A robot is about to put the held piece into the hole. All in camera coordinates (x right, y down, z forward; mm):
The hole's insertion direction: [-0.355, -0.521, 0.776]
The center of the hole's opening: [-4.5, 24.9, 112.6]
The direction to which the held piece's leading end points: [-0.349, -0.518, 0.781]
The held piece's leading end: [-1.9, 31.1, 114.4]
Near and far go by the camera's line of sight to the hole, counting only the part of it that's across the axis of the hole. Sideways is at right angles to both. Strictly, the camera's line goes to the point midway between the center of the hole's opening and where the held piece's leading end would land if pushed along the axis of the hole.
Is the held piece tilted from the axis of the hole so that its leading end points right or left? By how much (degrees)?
0°
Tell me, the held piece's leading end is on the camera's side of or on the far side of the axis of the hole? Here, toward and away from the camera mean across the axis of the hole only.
far side
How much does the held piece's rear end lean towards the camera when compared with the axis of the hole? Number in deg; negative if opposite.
0
